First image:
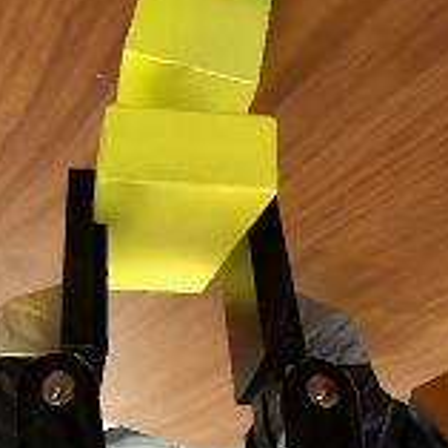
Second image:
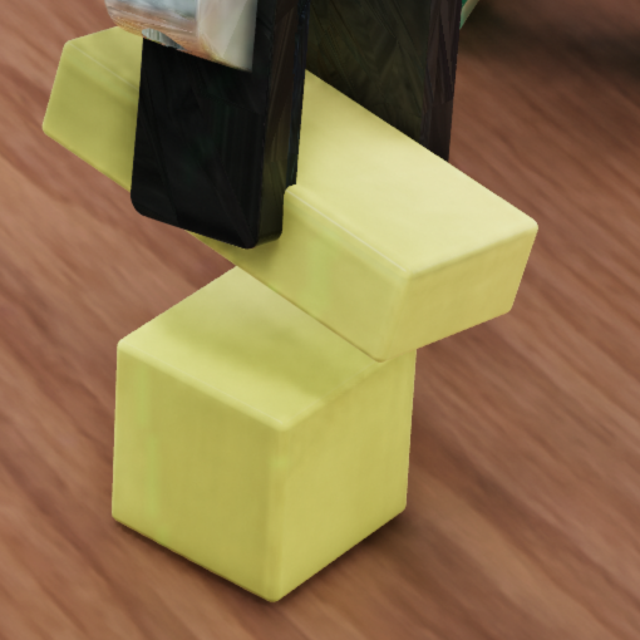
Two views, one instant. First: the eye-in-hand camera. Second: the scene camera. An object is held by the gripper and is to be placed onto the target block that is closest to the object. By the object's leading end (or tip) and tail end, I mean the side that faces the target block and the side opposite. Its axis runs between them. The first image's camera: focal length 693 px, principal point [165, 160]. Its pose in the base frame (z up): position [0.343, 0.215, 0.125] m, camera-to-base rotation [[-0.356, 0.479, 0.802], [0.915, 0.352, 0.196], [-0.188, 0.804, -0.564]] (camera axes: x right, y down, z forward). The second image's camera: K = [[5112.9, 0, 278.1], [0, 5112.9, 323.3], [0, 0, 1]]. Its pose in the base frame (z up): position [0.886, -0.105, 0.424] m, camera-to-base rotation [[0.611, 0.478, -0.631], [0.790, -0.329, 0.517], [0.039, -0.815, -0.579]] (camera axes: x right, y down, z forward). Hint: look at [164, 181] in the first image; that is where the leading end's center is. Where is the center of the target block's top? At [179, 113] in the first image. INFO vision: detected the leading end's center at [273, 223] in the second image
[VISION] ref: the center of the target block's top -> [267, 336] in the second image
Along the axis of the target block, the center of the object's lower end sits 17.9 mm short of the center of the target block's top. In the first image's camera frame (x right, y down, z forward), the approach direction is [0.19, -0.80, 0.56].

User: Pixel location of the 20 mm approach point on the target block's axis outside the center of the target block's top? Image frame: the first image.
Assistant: [161, 189]
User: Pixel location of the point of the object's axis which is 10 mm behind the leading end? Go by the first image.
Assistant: [165, 227]
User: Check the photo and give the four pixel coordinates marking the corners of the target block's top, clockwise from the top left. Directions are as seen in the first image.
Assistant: [122, 51], [261, 87], [228, 166], [109, 136]
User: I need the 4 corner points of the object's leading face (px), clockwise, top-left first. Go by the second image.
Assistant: [36, 132], [175, 88], [512, 315], [378, 368]
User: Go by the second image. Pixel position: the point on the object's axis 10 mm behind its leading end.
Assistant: [294, 158]
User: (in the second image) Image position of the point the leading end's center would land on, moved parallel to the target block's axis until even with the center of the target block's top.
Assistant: [268, 335]
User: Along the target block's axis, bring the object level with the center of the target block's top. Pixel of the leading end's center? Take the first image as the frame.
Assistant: [180, 113]
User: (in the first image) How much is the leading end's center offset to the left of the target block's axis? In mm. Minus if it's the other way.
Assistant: -0.2
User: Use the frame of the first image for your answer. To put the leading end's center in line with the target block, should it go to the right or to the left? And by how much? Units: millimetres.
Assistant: 0.2 mm left
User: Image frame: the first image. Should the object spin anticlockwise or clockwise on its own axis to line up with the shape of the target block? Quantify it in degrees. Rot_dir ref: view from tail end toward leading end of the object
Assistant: 1° anticlockwise
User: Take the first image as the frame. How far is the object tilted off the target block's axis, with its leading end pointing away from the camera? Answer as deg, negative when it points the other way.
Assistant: -8
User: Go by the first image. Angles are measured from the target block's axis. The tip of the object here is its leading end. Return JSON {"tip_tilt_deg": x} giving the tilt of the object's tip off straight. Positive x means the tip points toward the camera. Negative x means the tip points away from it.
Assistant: {"tip_tilt_deg": 8}
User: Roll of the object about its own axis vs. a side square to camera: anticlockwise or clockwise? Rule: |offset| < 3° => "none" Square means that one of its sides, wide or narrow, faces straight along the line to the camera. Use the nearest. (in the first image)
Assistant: clockwise
